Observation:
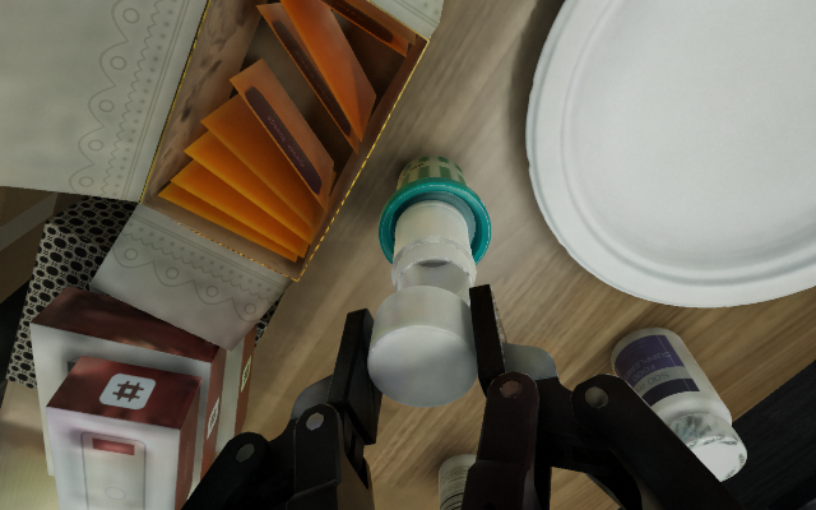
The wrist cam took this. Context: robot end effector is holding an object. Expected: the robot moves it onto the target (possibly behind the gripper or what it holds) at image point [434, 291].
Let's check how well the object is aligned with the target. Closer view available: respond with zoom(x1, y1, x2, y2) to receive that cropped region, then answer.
zoom(270, 180, 510, 420)
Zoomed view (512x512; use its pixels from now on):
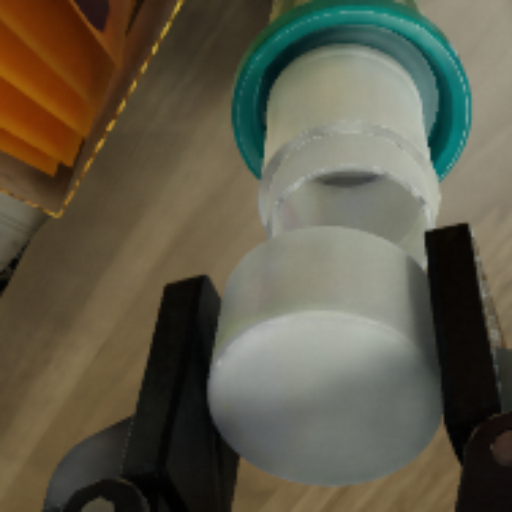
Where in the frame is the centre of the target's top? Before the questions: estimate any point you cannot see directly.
(350, 239)
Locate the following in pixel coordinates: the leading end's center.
(329, 314)
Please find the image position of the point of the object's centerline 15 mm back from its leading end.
(325, 384)
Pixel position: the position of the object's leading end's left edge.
(221, 312)
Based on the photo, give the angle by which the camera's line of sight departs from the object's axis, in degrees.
40
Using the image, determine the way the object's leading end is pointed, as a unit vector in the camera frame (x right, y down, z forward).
[0.07, -0.53, 0.85]
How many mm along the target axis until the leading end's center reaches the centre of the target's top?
27.6 mm
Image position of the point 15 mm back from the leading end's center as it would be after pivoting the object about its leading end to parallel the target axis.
(330, 381)
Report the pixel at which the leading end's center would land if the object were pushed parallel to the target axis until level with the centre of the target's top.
(329, 213)
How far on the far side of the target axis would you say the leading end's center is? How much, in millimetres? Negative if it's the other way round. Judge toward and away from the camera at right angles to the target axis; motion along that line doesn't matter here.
-5.3
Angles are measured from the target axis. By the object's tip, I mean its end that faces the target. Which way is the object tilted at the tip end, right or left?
Right
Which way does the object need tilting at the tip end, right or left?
Left
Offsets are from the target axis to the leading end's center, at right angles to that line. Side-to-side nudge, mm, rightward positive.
3.5 mm
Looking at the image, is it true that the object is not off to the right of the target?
Yes
